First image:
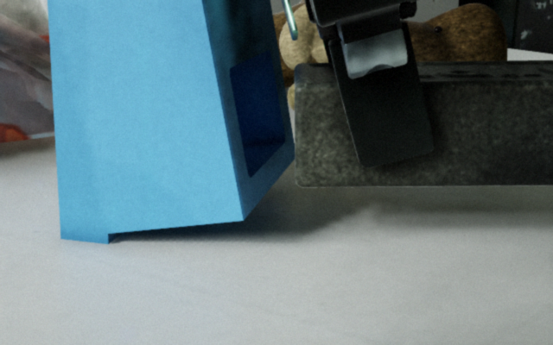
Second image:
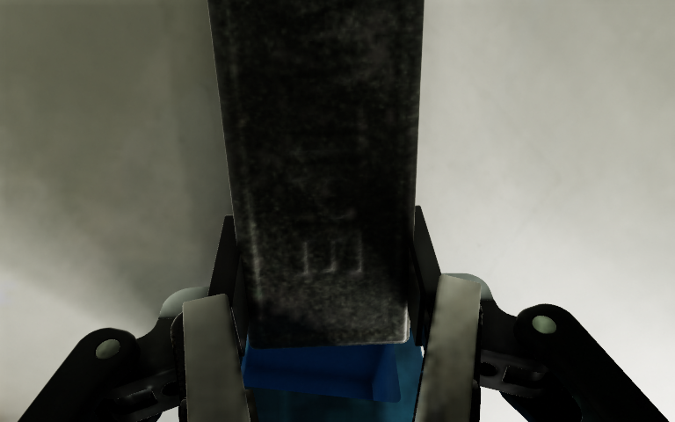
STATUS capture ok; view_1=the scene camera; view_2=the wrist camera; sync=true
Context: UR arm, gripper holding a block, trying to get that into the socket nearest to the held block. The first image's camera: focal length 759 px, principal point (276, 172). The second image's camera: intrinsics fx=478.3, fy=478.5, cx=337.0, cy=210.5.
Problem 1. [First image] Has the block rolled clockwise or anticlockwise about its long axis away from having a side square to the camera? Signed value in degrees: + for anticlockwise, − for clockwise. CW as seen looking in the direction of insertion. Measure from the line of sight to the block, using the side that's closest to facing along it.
12
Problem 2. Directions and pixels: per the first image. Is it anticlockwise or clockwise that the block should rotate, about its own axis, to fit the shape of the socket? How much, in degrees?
clockwise, 1 degree
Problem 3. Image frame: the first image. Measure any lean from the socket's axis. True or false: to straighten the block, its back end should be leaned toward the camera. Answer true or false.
true
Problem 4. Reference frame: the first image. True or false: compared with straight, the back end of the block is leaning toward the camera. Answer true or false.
false
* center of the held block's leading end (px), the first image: (294, 120)
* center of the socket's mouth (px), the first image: (260, 109)
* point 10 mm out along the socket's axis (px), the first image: (290, 105)
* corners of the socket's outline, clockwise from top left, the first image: (228, 68), (270, 49), (285, 141), (249, 179)
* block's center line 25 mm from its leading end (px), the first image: (372, 120)
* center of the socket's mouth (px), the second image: (322, 352)
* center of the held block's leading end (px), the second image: (328, 318)
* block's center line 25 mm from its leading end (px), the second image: (326, 253)
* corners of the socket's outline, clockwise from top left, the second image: (252, 307), (390, 325), (401, 403), (237, 385)
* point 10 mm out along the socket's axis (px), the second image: (327, 331)
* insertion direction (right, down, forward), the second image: [-0.18, 0.83, 0.53]
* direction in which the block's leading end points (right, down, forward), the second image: [0.02, 0.92, 0.40]
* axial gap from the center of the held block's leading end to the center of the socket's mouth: 10.7 mm
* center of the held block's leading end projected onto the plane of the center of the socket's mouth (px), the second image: (323, 340)
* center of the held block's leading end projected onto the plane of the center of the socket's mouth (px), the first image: (263, 125)
